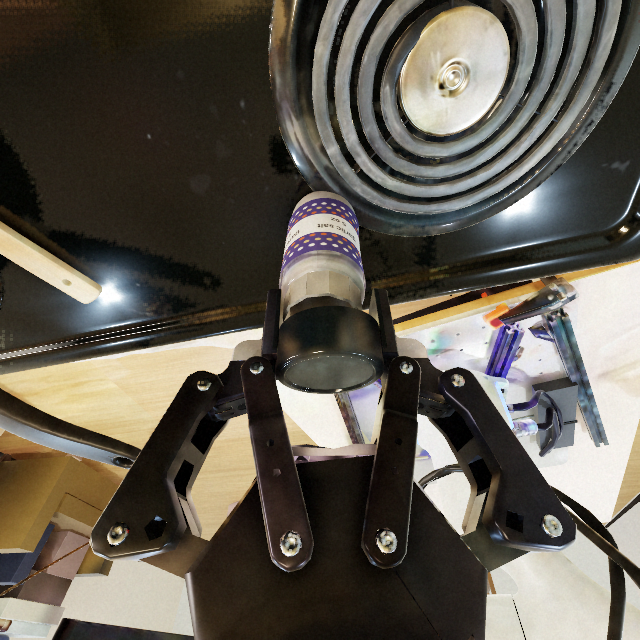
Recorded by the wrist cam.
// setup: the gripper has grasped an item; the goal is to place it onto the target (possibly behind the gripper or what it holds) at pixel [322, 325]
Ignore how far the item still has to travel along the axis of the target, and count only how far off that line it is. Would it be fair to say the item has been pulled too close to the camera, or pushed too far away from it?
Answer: pulled

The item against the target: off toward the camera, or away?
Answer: toward the camera

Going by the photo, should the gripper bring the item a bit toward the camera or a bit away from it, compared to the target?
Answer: A bit away from the camera, 3.4 mm.

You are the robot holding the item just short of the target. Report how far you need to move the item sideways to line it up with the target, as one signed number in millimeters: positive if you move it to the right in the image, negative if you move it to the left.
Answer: -3.1 mm

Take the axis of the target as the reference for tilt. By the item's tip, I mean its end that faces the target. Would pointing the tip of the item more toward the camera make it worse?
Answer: Yes
